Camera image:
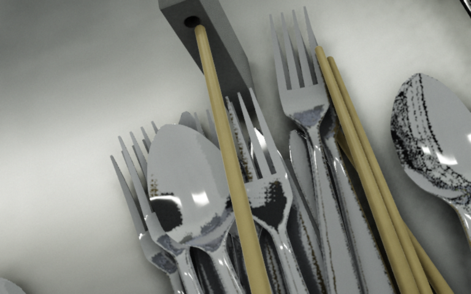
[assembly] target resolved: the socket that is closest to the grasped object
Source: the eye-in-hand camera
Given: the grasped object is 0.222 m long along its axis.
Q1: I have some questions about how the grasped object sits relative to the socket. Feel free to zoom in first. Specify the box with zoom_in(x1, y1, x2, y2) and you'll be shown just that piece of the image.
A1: zoom_in(150, 0, 250, 100)
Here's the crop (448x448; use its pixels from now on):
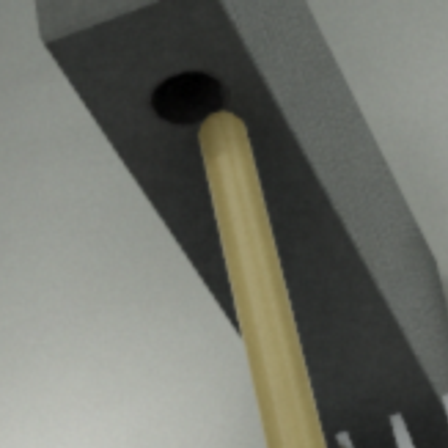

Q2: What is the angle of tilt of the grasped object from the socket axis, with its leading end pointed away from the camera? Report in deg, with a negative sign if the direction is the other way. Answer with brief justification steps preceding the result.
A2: If it were straight, the grasped object would be seen about 49° from end-on
It's seen about 57° from end-on
Its rear end leans 57 - 49 = 8° farther from the camera, so its leading end points closer to the camera
Answer: -8

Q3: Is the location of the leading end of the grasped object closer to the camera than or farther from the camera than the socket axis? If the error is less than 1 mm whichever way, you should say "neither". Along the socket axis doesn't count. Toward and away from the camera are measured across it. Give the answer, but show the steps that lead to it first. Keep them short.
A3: Leading end at (219, 120), socket at (188, 98)
Gap along the axis ≈ 1.5 mm
Pushed straight in, it lands at (216, 106)
Its miss has a component of 12.9 px farther from the camera
Scale that way ≈ 8.24 px/mm
Offset = 12.9 / 8.24 = 1.6 mm
Answer: farther

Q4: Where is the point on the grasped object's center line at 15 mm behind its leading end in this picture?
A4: (255, 274)

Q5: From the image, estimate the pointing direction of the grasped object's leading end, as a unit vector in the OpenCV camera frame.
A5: [-0.22, -0.92, 0.33]

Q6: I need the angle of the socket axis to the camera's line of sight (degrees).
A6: 48

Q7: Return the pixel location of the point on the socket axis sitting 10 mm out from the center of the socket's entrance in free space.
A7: (205, 191)

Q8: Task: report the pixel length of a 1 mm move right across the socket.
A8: 12.0

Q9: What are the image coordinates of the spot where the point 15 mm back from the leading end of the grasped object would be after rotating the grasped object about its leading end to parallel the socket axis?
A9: (246, 262)
